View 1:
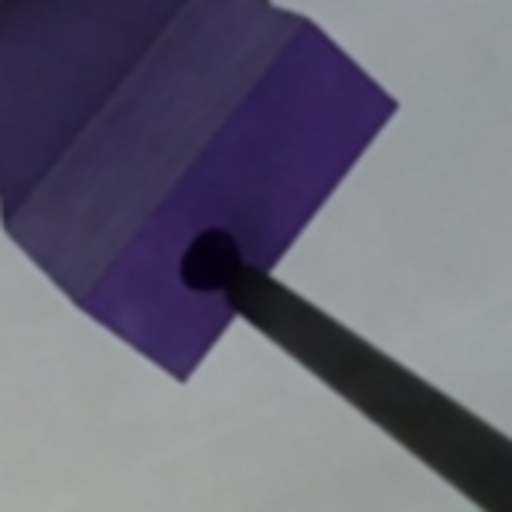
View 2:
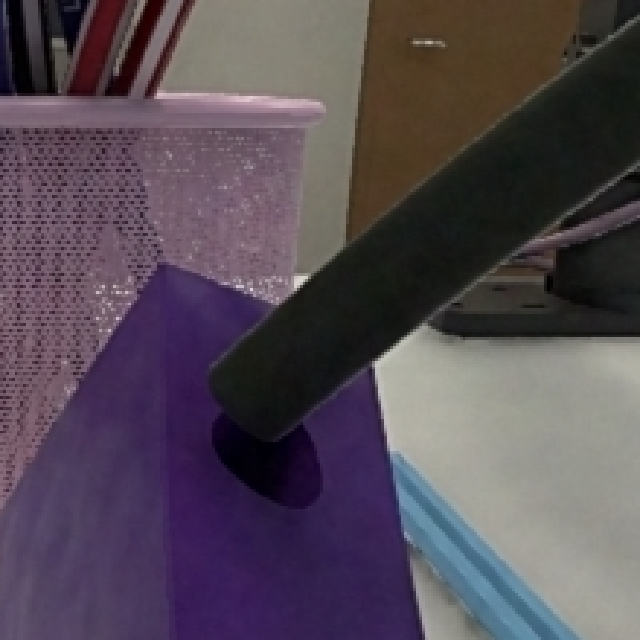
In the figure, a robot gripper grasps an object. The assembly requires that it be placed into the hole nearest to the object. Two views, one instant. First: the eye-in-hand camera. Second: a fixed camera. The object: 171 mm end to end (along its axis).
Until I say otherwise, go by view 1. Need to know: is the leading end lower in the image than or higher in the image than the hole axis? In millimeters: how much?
Lower, 3.3 mm
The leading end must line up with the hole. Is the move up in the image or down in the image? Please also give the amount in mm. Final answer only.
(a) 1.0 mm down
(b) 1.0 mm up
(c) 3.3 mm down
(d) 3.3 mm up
d
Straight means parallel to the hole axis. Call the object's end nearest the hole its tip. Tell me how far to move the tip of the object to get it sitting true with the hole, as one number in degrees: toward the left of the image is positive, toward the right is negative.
5.8°
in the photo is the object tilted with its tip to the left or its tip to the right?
right
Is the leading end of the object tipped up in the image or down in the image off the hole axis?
Down
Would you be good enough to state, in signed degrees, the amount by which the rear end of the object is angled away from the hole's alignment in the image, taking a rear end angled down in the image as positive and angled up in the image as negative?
-5.6°
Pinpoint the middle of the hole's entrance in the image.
[211, 261]
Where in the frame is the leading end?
[247, 289]
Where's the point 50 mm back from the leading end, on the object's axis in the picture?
[385, 391]
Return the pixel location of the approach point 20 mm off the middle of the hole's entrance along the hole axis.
[269, 305]
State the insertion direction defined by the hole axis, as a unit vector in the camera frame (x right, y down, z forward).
[-0.45, -0.21, 0.87]
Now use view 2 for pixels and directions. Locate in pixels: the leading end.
[249, 396]
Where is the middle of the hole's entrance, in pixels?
[270, 451]
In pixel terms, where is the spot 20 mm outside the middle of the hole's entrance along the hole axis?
[430, 283]
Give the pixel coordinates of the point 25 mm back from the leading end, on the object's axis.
[513, 180]
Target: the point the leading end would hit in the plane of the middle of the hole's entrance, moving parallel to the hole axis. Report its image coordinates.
[216, 435]
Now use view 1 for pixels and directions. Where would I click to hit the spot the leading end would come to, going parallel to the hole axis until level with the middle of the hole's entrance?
[234, 279]
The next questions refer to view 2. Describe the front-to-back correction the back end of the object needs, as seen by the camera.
Leaning toward the camera
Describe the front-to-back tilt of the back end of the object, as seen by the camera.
Leaning away from the camera
